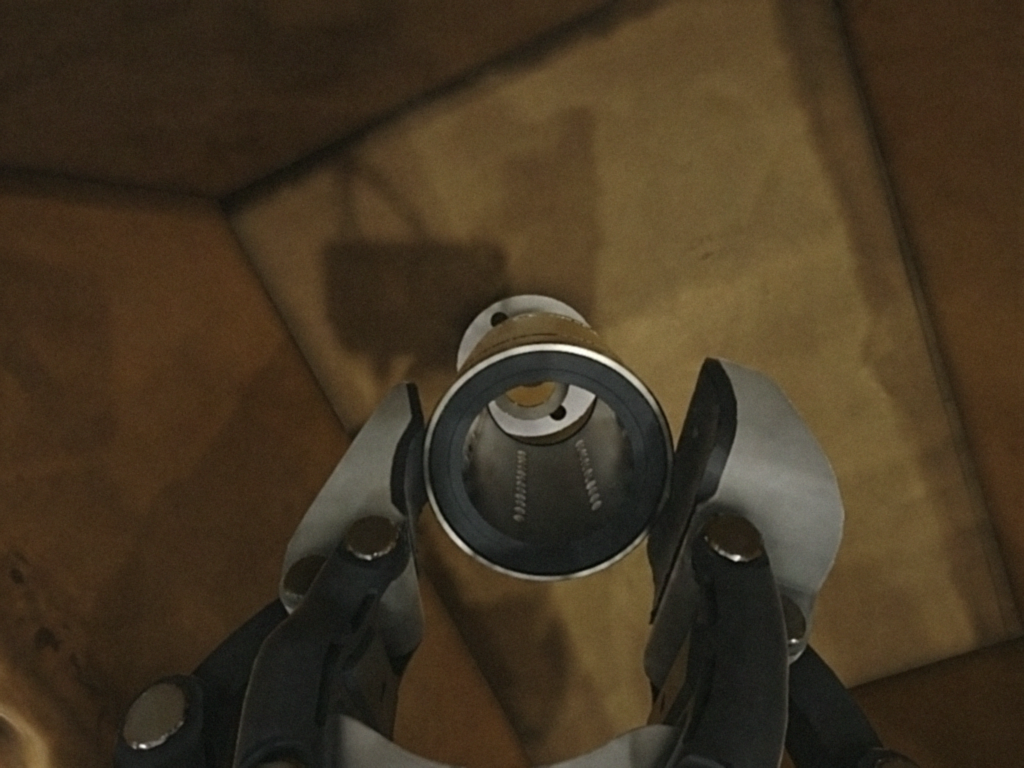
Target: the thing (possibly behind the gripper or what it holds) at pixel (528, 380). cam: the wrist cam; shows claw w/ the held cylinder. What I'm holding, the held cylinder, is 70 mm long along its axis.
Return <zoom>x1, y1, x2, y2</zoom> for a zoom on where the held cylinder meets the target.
<zoom>320, 260, 620, 560</zoom>
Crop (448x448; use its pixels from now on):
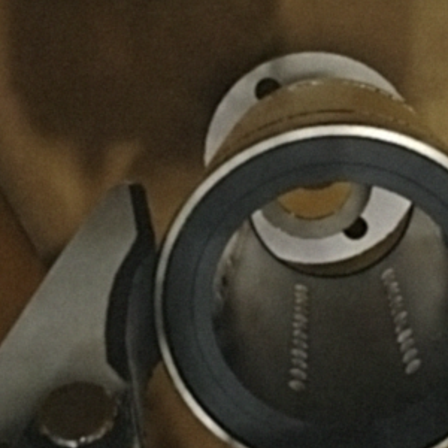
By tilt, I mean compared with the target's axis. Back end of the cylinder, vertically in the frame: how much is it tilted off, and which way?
3°, up
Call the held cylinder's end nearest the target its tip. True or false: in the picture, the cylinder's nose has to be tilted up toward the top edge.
True
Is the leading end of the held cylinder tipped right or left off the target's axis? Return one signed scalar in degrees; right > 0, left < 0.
-1
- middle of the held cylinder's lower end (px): [329, 196]
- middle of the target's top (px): [311, 180]
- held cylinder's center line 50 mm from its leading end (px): [335, 265]
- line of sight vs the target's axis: 14 deg
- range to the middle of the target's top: 19.2 cm
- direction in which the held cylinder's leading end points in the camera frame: [0.03, -0.21, 0.98]
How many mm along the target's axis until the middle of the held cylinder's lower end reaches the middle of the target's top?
Can't tell exactly from nearly end-on: about 0 to 16 mm. A side view would settle it.
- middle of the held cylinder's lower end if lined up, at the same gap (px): [310, 193]
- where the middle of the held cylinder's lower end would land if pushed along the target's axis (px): [329, 183]
